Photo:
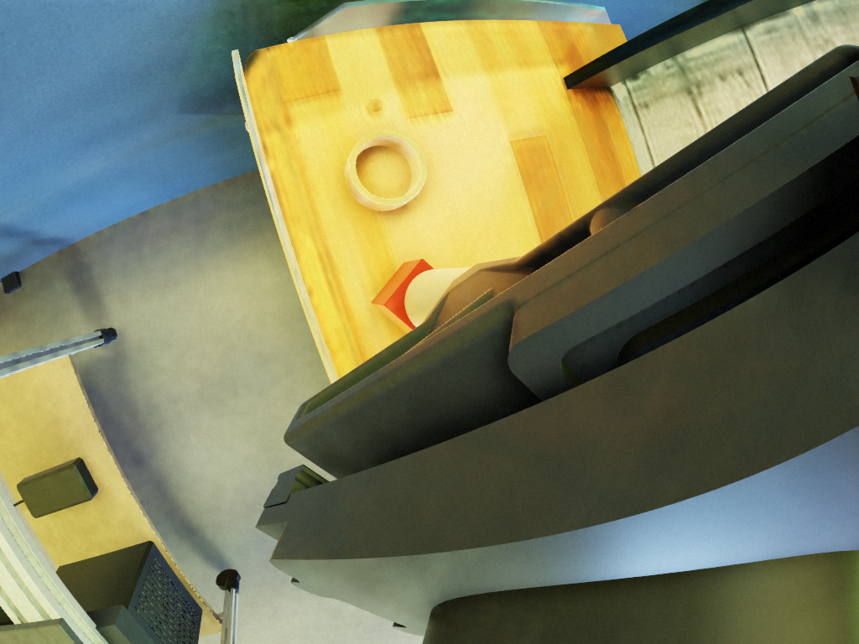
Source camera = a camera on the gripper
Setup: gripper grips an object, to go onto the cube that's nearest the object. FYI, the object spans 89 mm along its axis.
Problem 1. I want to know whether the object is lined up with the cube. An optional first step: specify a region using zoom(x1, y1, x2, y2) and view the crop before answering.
zoom(320, 210, 490, 380)
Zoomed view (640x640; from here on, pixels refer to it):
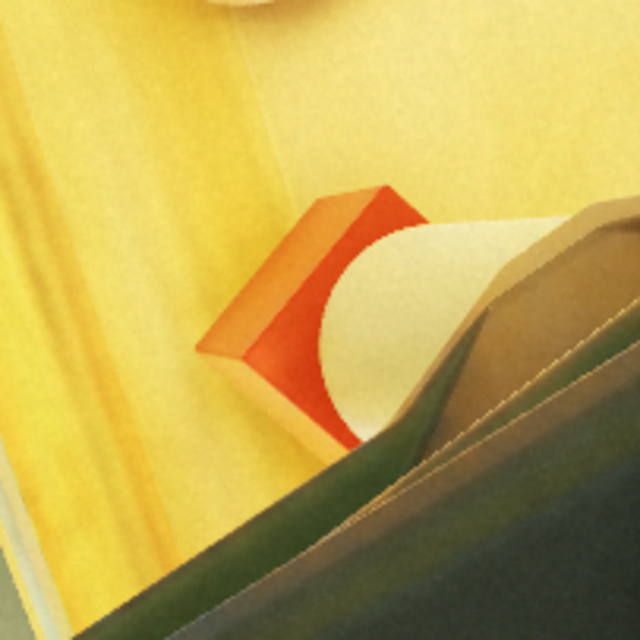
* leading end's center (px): (432, 344)
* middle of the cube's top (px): (402, 346)
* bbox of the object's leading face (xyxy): [317, 225, 541, 463]
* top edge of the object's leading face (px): (442, 225)
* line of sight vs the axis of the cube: 19.4°
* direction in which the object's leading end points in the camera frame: [-0.34, -0.09, 0.94]
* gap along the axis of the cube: 2.2 mm
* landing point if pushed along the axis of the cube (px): (425, 344)
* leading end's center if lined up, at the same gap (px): (408, 346)
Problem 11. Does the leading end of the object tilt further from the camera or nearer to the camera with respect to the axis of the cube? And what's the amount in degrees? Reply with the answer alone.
0.3° nearer
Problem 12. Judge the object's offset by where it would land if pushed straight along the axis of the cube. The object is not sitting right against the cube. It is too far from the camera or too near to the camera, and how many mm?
Too far from the camera, by 3.0 mm.
